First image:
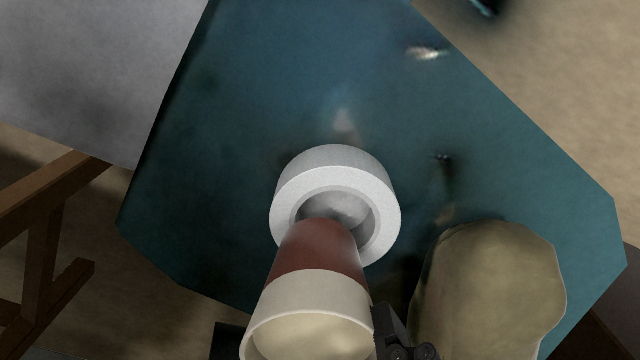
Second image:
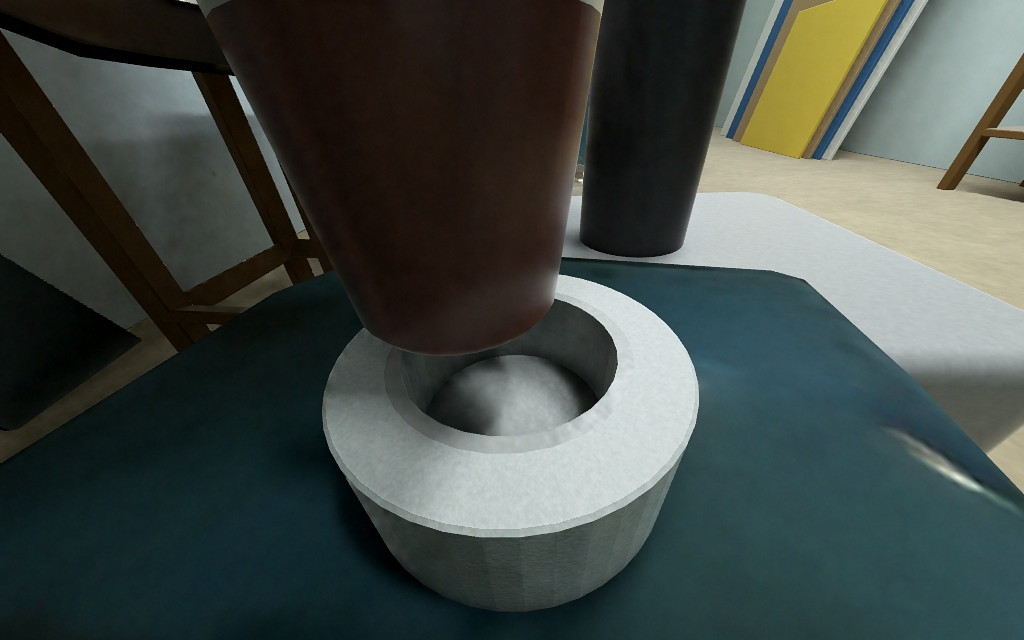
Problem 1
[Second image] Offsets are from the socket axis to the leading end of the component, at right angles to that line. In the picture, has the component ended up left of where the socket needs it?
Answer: Yes
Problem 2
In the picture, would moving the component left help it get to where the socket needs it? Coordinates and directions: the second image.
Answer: No
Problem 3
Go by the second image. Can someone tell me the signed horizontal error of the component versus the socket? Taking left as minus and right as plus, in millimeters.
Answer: -10.2 mm
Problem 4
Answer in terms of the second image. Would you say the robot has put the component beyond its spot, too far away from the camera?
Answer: Yes
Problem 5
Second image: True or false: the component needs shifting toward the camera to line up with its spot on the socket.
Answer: True
